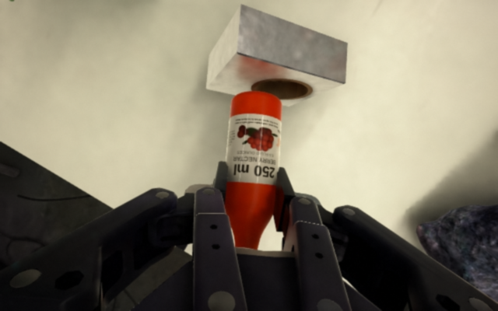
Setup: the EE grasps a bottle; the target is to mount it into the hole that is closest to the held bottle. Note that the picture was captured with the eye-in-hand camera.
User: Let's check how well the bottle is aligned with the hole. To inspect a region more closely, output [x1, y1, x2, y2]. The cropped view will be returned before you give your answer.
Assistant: [140, 50, 390, 300]
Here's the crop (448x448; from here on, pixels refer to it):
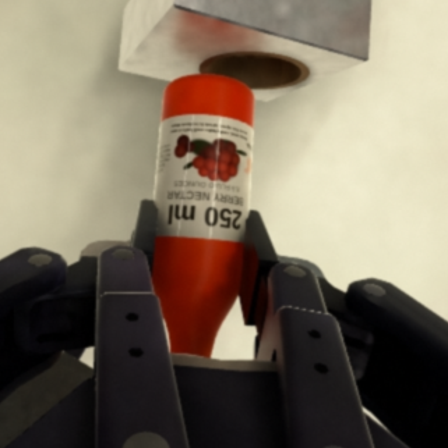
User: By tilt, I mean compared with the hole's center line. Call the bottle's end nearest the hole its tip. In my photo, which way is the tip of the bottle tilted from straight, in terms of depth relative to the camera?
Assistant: Away from the camera
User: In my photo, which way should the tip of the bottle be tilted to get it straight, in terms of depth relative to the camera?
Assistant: Toward the camera
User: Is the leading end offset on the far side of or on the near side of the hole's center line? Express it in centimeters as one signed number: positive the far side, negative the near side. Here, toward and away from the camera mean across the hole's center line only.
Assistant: -0.42
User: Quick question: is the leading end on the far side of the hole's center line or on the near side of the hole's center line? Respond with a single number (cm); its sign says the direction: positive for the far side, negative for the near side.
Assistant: -0.42
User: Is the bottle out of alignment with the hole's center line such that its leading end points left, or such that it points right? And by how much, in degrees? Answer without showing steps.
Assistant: left, 1°
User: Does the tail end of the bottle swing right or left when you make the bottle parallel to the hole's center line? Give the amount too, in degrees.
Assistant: left, 1°
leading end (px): (209, 89)
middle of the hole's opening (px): (253, 72)
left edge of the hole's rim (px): (206, 70)
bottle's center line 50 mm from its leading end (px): (199, 231)
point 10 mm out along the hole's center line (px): (251, 100)
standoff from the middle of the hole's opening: 0.83 cm
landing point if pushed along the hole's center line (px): (211, 66)
